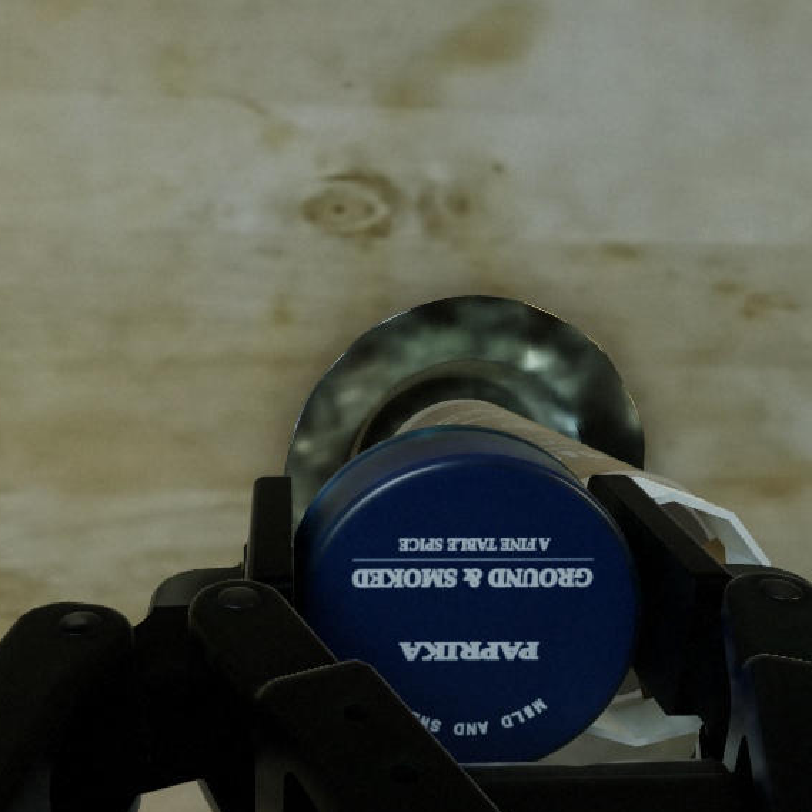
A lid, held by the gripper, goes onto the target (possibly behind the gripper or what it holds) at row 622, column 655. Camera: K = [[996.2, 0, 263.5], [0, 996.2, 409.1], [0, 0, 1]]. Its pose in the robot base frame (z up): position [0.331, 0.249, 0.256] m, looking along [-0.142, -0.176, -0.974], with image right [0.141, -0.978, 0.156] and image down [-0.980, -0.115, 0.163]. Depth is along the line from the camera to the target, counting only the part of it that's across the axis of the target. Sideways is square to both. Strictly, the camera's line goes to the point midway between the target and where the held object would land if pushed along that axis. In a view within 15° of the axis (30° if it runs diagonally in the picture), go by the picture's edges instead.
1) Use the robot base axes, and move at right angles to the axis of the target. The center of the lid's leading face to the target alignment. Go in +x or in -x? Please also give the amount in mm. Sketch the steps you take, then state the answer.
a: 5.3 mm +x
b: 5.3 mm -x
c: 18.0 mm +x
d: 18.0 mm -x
Move down in the image ≈ -16.1 mm, along [-0.86, 0.51, 0.00]
Move away from the camera ≈ 37.5 mm, along [-0.51, -0.86, 0.00]
x: -16.1 × -0.86 + 37.5 × -0.51 = -5.3 mm
Final answer: b
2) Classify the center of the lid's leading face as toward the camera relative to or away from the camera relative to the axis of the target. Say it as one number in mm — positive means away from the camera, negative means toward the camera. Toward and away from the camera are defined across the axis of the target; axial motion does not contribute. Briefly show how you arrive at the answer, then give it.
Leading end at [448, 581], target at [655, 622]
Gap along the axis ≈ 4.8 mm
Pushed straight on, it lands at [438, 571]
Its miss has a component of 200.2 px toward the camera
Scale that way ≈ 5.34 px/mm
Offset = 200.2 / 5.34 = 37.5 mm
Final answer: -37.5
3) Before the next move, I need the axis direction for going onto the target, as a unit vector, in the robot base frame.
[0.00, 0.00, -1.00]
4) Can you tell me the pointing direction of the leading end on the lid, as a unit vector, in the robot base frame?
[0.08, -0.14, -0.99]
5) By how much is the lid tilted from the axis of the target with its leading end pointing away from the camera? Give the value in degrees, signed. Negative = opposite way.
4
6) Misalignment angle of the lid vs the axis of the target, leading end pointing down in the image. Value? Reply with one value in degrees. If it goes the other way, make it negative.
-8
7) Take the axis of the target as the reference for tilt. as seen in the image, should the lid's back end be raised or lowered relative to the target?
it should be raised.
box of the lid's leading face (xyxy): [287, 425, 610, 726]
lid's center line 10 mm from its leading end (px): [461, 607]
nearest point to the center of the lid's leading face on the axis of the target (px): [671, 633]
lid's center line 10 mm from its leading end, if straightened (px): [471, 603]
